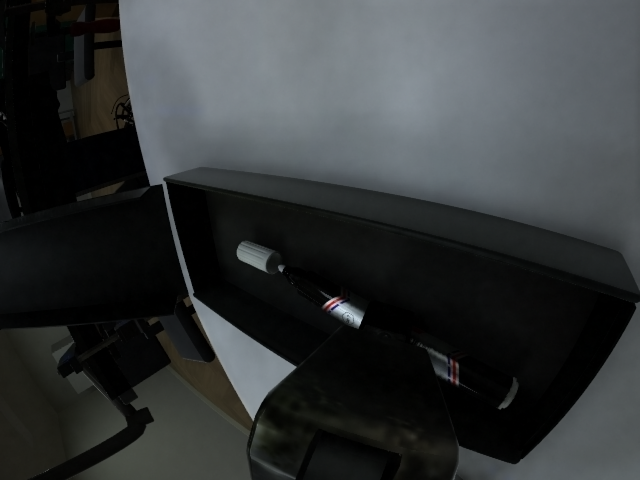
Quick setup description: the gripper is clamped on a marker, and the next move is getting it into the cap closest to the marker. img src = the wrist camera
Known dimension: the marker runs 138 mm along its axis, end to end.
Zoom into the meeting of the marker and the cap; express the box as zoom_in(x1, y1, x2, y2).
zoom_in(250, 190, 350, 290)
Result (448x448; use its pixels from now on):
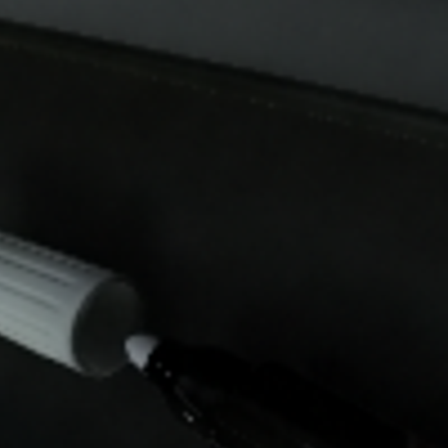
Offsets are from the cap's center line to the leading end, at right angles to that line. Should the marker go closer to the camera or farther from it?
Closer
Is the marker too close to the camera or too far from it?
Too far
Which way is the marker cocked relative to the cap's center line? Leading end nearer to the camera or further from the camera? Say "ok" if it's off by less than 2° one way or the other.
Nearer
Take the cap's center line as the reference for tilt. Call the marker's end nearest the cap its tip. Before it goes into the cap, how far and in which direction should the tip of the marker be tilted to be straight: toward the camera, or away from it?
4.5° away from the camera
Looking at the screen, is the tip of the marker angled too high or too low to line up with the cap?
Too high
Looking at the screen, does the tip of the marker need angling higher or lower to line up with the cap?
Lower
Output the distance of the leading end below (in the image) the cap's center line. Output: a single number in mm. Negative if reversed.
0.7
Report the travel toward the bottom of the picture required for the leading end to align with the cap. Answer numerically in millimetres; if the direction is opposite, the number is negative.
-0.7
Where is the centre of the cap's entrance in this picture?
[111, 327]
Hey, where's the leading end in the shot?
[128, 340]
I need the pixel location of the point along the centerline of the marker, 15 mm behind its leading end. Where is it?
[214, 393]
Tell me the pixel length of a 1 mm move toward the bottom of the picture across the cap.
7.8
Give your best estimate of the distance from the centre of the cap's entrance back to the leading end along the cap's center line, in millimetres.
2.3
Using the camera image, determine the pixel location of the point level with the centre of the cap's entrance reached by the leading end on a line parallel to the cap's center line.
[116, 335]
